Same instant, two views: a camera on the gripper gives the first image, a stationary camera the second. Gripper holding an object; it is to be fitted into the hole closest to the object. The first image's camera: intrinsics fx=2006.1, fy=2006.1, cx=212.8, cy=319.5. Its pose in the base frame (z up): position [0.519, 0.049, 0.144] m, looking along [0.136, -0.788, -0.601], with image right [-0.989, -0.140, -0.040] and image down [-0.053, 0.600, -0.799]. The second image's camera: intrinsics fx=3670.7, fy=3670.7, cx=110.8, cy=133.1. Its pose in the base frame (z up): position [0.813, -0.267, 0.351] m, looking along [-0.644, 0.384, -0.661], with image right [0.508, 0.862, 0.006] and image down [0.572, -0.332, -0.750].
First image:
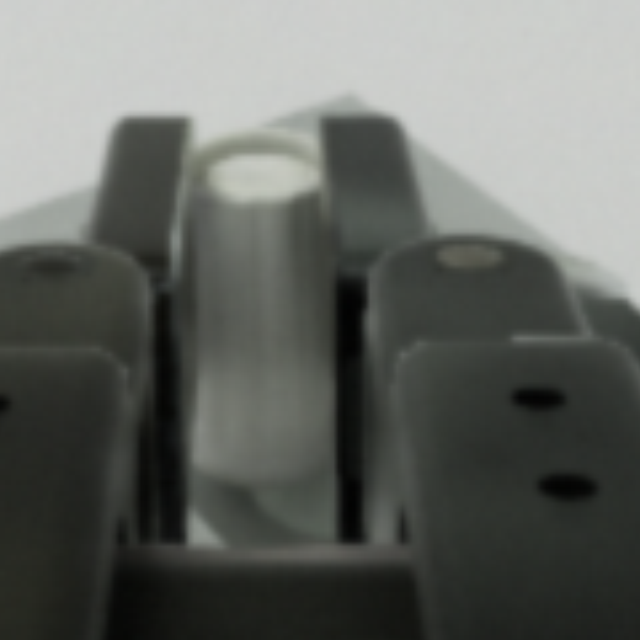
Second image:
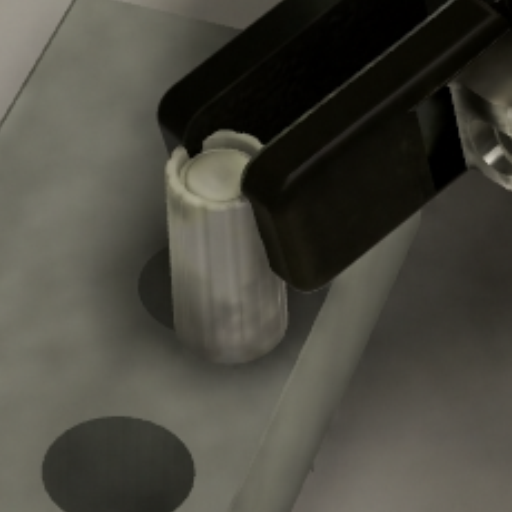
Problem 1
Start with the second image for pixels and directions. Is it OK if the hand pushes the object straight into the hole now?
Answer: Not yet. Swing the object's back end 4° to the right and 4° further from the camera, pivoting on its bottom. Shift the object 2.7 mm to the left and 7.1 mm further from the camera. Then guide it straight in.
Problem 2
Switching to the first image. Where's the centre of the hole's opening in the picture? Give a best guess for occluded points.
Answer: (350, 467)
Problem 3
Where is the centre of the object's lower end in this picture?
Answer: (267, 443)
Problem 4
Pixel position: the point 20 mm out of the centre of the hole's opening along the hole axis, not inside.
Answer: (350, 282)
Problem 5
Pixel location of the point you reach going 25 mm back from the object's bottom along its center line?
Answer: (258, 193)
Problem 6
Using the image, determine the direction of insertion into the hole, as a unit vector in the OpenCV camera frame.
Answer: [0.04, 0.80, 0.60]
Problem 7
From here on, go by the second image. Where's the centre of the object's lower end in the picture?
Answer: (231, 322)
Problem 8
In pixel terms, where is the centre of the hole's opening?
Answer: (210, 286)
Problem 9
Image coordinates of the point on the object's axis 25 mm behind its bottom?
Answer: (221, 184)
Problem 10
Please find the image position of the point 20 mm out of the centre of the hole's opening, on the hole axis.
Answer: (214, 169)
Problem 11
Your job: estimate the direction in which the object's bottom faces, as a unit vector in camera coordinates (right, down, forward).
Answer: [0.07, 0.70, 0.71]
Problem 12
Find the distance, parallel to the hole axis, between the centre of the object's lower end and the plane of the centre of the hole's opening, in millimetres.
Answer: 0.7 mm
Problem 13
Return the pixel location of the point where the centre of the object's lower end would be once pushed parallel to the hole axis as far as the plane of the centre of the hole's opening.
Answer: (230, 326)
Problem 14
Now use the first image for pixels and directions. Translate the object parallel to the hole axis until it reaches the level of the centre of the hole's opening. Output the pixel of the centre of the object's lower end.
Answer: (268, 450)
